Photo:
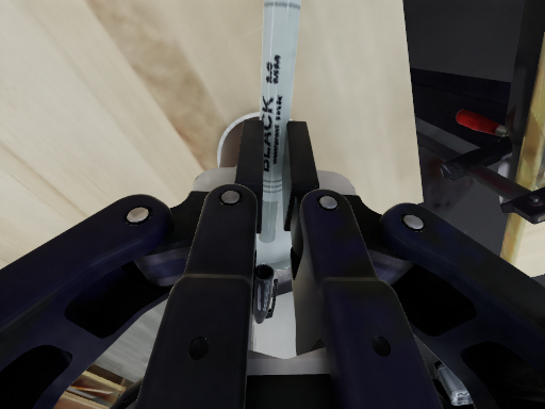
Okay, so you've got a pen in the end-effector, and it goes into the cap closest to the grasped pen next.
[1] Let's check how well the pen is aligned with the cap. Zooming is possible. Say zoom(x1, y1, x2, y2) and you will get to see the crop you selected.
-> zoom(200, 170, 330, 300)
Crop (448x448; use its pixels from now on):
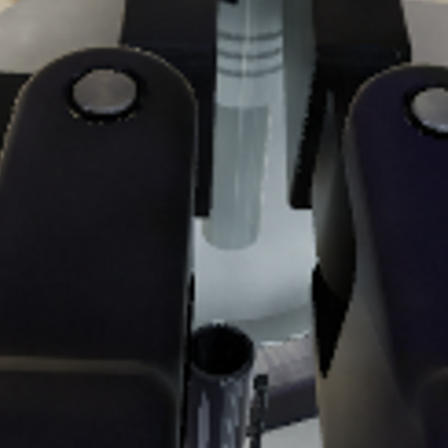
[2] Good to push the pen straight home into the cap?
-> Yes. It's lined up and straight, so push it straight in.
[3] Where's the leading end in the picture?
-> x=230, y=230
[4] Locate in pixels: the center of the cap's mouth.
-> x=219, y=350
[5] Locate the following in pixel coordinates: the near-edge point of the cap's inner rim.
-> x=216, y=375
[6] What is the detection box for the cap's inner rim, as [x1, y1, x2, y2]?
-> [189, 327, 248, 375]
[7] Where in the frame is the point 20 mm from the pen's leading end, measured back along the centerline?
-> x=237, y=123
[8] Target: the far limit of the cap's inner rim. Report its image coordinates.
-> x=221, y=327
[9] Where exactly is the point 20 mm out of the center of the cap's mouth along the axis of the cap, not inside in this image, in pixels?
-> x=226, y=266
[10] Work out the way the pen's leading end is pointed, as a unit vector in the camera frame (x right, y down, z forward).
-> [-0.06, 0.82, 0.57]
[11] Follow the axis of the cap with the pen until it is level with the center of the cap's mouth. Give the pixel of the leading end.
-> x=219, y=350
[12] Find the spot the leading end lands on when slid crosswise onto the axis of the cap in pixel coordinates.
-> x=229, y=230
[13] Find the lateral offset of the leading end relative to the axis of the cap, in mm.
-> 0
